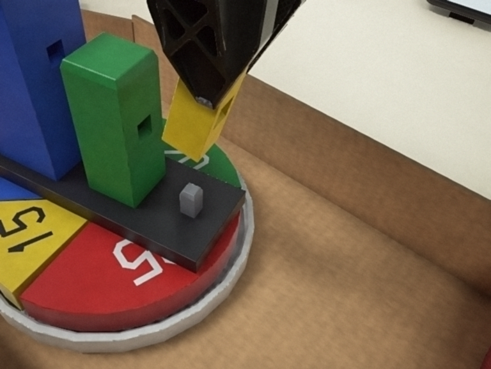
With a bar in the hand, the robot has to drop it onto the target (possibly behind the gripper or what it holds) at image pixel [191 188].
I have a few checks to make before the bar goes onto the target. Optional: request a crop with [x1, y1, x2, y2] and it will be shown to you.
[130, 70, 270, 210]
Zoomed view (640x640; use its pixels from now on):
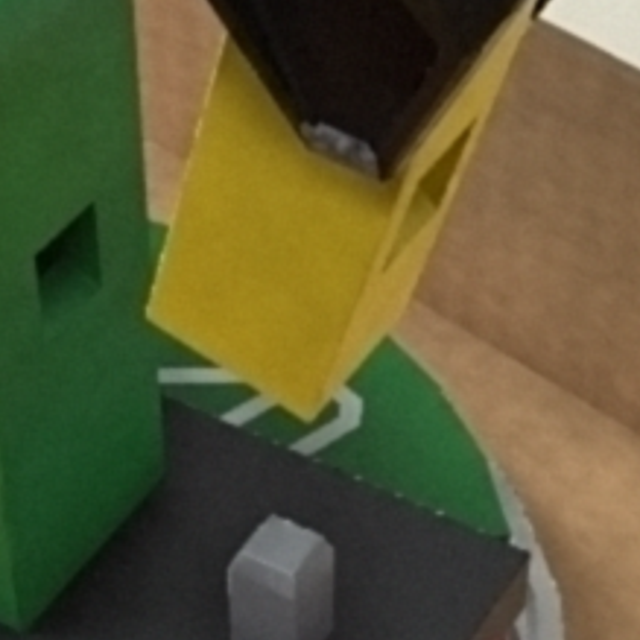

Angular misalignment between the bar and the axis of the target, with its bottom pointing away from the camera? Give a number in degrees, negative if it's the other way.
8

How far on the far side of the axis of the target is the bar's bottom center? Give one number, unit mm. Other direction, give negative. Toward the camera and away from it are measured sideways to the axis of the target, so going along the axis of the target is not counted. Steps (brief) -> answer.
Bottom at [276, 316], target at [281, 543]
Gap along the axis ≈ 25.4 mm
Pushed straight on, it lands at [279, 550]
Its miss has a component of 7.2 px toward the camera
Scale that way ≈ 9.15 px/mm
Offset = 7.2 / 9.15 = 0.8 mm
So: -0.8

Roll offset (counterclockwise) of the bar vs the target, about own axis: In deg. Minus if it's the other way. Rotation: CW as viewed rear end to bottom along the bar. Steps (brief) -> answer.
Across its bottom, its midline runs from [196, 264] to [357, 368]
Matched to the target, that would run from [196, 264] to [357, 368]
So it's rolled about 0°
So: 0

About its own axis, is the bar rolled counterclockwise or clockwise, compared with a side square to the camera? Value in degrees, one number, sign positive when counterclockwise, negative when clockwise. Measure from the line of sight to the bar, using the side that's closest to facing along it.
-17

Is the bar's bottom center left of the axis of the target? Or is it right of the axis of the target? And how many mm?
0.2 mm left

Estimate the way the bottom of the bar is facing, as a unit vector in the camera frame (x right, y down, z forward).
[-0.32, 0.56, 0.77]

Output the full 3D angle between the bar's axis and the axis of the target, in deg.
15
